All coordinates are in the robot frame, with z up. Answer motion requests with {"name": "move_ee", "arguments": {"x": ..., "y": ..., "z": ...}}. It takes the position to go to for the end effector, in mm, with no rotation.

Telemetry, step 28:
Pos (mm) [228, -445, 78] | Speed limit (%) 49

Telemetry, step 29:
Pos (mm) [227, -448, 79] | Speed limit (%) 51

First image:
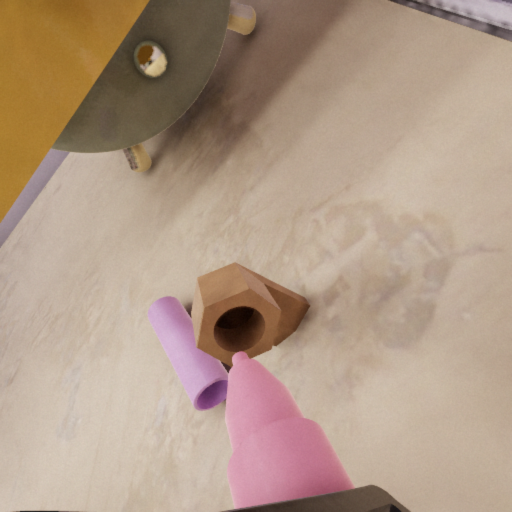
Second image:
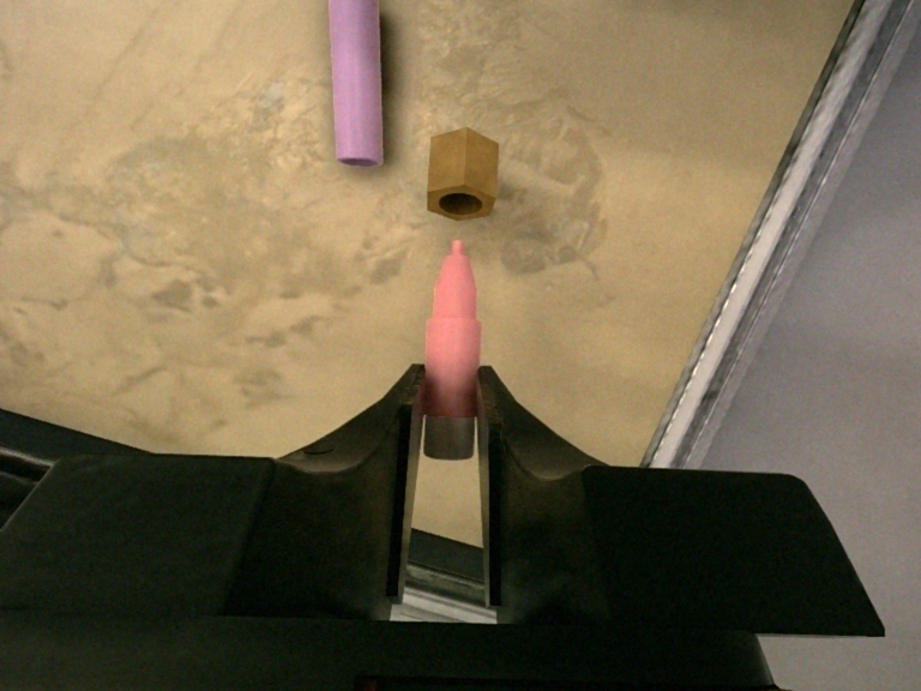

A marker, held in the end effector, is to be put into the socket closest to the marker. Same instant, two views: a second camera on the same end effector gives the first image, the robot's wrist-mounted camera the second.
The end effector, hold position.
{"name": "move_ee", "arguments": {"x": 227, "y": -448, "z": 79}}
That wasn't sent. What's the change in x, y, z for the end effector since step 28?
[-1, -3, 1]
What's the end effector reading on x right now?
227 mm
